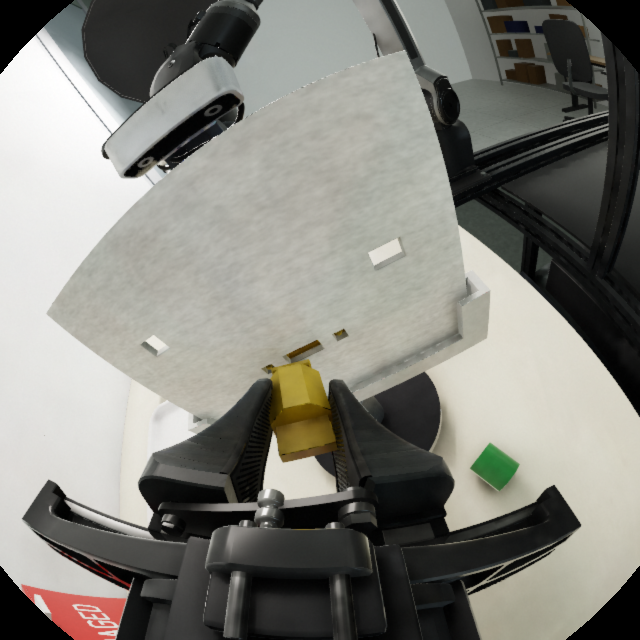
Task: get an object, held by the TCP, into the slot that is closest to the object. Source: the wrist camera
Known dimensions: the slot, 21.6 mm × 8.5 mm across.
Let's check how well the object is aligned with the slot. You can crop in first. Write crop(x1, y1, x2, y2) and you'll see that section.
crop(180, 290, 420, 530)
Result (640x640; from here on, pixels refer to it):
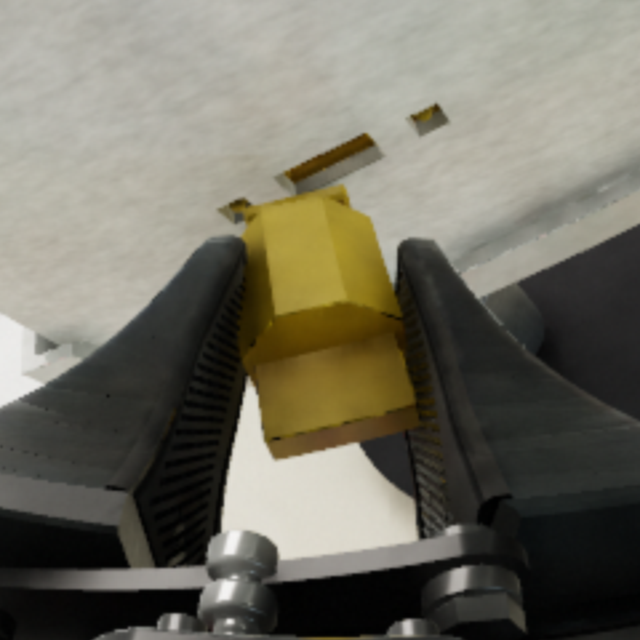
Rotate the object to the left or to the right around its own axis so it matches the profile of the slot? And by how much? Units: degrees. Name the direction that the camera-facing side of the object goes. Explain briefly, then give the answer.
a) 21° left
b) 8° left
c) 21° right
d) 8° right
Across its leading end, its midline runs from (246, 218) to (347, 194)
Matched to the slot, that would run from (254, 231) to (340, 181)
So it's rolled about 21° to the right
Final answer: a
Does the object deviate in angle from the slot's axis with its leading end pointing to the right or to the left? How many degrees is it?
left, 2°
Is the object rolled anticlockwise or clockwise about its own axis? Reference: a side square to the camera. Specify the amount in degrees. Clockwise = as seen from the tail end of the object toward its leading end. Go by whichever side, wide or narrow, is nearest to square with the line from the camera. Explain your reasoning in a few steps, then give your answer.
Across its leading end, its midline runs from (246, 218) to (347, 194)
Square to the camera, that would run from (245, 216) to (347, 196)
So it's rolled about 4° anticlockwise
Final answer: anticlockwise, 4°
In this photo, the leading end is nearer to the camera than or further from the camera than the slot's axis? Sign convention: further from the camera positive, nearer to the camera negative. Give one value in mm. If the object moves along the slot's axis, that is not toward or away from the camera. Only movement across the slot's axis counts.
-5.6
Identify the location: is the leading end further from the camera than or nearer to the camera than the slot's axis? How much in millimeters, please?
nearer, 5.6 mm
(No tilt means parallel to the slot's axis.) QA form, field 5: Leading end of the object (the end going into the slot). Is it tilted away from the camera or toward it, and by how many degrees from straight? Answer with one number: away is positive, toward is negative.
14°
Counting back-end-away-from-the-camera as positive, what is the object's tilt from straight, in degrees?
-14 degrees
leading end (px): (296, 206)
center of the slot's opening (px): (329, 168)
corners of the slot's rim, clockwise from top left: (275, 178), (365, 134), (384, 157), (296, 199)
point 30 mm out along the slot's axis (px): (354, 290)
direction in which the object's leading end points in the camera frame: [-0.20, -0.48, 0.85]
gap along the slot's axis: 12.7 mm
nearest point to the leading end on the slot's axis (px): (339, 216)
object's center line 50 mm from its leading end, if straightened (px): (340, 455)
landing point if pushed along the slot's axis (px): (289, 157)
